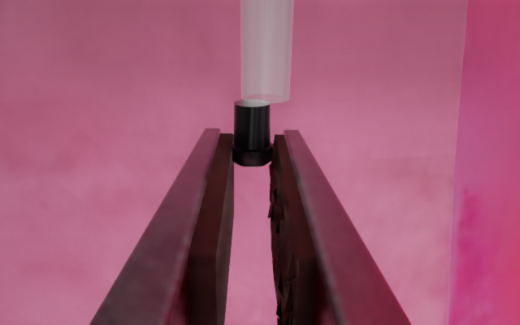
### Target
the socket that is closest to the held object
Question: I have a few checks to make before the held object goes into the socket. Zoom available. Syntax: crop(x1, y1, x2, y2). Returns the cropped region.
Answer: crop(190, 60, 320, 190)
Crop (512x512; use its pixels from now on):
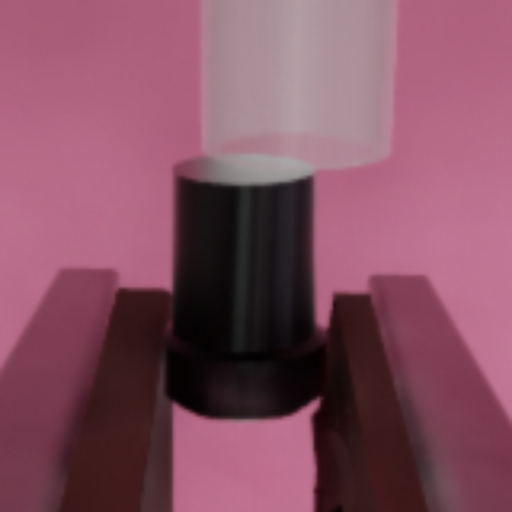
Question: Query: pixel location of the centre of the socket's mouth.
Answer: (295, 149)
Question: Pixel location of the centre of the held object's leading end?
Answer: (243, 168)
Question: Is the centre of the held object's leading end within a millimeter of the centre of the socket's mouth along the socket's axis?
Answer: Yes
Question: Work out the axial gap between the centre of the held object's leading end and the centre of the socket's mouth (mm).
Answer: 0.4 mm
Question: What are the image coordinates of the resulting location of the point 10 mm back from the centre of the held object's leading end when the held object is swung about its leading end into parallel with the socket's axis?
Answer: (242, 361)
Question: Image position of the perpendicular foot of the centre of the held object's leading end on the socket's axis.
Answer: (295, 157)
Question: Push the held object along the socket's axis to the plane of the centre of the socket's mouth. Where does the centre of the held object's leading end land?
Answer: (243, 160)
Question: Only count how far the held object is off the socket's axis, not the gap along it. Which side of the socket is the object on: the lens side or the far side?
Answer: the lens side
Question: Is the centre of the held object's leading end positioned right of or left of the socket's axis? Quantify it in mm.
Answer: Left, 2.6 mm
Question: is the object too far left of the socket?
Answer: yes
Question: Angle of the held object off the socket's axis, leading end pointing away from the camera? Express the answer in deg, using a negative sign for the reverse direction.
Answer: 0
